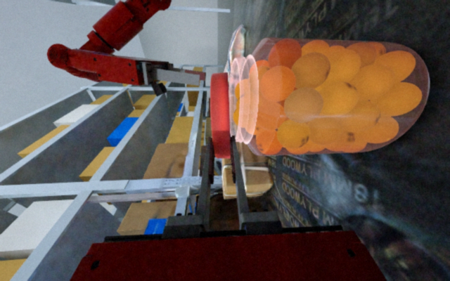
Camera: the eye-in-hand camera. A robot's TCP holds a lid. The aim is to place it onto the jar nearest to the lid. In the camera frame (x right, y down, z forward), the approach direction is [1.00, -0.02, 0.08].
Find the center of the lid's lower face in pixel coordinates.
(228, 117)

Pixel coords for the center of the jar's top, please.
(232, 103)

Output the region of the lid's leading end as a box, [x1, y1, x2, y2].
[227, 72, 230, 158]

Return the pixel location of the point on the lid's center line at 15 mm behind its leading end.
(219, 117)

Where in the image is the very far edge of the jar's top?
(228, 104)

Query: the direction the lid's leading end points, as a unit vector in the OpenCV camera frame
[1.00, -0.03, -0.01]

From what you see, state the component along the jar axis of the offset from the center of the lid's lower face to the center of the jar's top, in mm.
7.2 mm

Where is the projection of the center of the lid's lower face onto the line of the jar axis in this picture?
(228, 103)

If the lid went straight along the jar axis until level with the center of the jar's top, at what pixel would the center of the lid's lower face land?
(233, 117)

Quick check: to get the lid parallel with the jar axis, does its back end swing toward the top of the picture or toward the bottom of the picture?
Up

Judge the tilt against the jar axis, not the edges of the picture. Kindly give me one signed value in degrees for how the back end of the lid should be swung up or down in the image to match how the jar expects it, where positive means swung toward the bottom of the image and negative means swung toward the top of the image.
-1.7°

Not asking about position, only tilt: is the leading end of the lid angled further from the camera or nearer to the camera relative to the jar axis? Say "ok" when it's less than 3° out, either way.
Nearer

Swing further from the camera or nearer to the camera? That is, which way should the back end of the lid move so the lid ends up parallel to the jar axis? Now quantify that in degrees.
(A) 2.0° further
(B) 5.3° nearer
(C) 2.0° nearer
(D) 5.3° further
B

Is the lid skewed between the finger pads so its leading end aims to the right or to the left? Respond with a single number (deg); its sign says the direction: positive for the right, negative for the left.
88.8
